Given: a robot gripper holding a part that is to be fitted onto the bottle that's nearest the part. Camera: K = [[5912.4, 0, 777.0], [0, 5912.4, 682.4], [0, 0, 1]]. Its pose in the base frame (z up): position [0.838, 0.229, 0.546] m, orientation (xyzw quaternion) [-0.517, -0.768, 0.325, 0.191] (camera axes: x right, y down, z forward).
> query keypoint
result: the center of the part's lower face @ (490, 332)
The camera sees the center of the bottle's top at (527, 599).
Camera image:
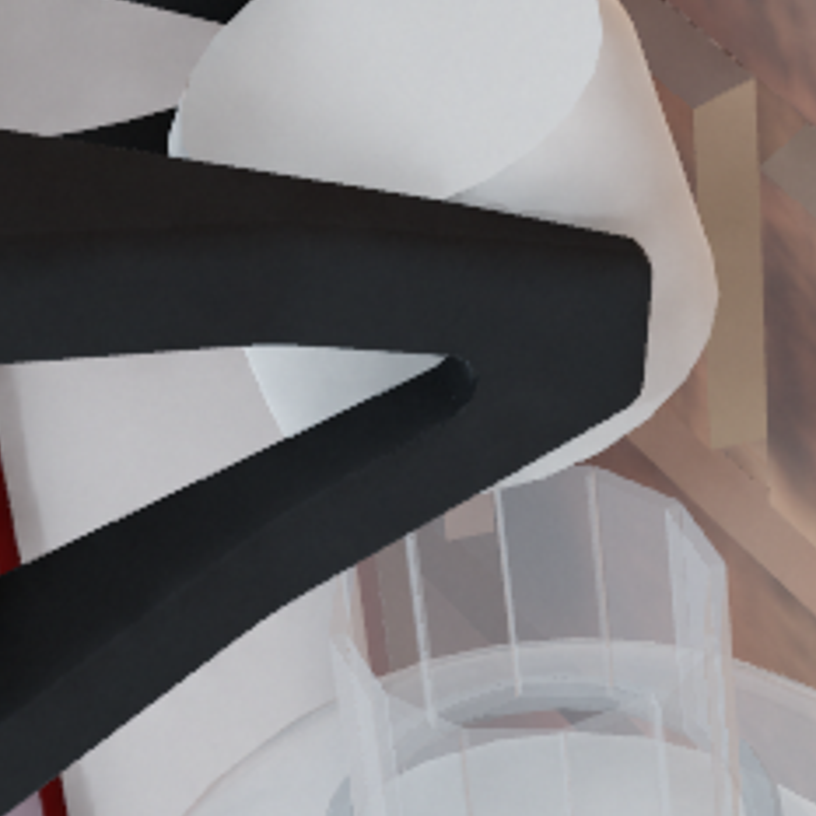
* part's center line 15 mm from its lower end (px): (436, 201)
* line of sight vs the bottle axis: 45°
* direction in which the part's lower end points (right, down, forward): [0.25, 0.64, 0.73]
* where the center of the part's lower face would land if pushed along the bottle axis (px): (504, 464)
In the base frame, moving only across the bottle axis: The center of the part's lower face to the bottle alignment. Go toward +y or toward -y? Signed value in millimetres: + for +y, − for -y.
8
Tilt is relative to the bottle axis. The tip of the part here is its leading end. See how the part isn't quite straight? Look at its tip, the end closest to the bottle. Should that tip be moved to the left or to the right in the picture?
Left
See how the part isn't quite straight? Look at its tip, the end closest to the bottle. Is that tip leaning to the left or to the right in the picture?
Right
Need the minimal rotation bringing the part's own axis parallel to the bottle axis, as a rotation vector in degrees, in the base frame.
[-10, -7, 0]
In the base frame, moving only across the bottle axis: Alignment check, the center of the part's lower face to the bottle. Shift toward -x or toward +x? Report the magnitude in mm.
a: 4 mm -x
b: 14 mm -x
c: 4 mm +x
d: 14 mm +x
d
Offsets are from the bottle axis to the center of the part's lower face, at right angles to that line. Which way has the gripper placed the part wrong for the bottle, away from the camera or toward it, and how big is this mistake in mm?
Away from the camera, 16 mm.
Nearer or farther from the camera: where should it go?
nearer
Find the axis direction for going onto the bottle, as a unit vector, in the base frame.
[0.00, 0.00, -1.00]
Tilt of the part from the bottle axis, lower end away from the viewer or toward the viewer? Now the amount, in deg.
away, 1°
